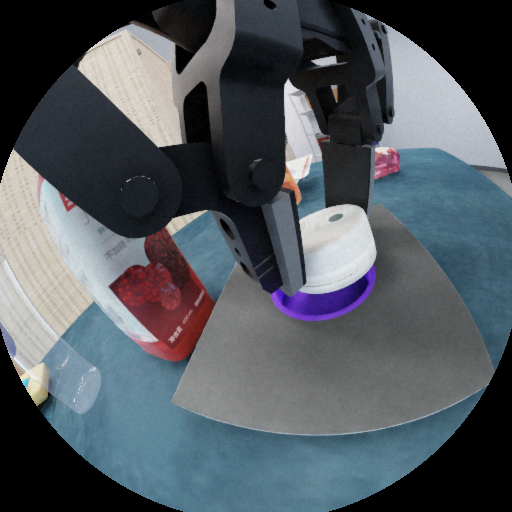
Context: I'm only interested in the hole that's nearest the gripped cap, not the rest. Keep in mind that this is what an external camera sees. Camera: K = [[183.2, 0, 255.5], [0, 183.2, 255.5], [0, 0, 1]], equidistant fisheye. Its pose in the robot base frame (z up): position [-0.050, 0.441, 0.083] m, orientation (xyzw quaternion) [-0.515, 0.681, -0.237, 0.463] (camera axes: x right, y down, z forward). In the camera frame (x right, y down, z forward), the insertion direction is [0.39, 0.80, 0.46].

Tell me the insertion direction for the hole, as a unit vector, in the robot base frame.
[0.00, 0.00, -1.00]
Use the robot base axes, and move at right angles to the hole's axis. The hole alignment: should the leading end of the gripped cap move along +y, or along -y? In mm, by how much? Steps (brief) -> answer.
Move right ≈ -5.7 mm, along [-0.23, -0.97, 0.00]
Move farther from the camera ≈ -3.2 mm, along [0.97, -0.23, 0.00]
y: -5.7 × -0.97 + -3.2 × -0.23 = 6.3 mm
Answer: +y, 6.3 mm
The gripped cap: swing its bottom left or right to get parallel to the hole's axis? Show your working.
Bottom at (331, 261)
10 mm back along its center line: (323, 241)
If it were straight, that would be at (327, 241)
The difference has a component of 3.4 px left
At about 2.41 px/mm, that's 3.4 / 2.41 = 1.4 mm
Its top leans asin(1.4 / 10) = 8° that way, so its bottom points right
Answer: left
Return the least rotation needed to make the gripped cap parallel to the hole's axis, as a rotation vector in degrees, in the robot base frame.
[6, -8, 0]
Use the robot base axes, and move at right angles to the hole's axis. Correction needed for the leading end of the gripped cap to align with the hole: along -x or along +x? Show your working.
Move right ≈ -5.7 mm, along [-0.23, -0.97, 0.00]
Move farther from the camera ≈ -3.2 mm, along [0.97, -0.23, 0.00]
x: -5.7 × -0.23 + -3.2 × 0.97 = -1.8 mm
Answer: -x
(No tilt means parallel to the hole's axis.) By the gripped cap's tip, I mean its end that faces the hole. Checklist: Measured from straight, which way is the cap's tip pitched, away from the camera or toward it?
The tip is pitched 6° toward the camera.
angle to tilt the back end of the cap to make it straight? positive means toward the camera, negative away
+6°
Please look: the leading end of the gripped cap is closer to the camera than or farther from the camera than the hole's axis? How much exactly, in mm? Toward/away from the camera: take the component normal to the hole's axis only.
farther, 3.2 mm
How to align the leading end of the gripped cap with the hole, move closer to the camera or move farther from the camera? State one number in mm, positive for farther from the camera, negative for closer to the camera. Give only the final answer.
-3.2
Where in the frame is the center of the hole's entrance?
(321, 275)
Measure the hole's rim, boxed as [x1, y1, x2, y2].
[275, 247, 370, 315]
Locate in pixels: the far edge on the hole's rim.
(316, 249)
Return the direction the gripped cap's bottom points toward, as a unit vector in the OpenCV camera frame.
[0.49, 0.81, 0.32]
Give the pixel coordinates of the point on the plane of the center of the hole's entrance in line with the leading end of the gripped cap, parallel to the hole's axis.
(332, 267)
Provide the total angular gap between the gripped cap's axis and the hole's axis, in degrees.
10°
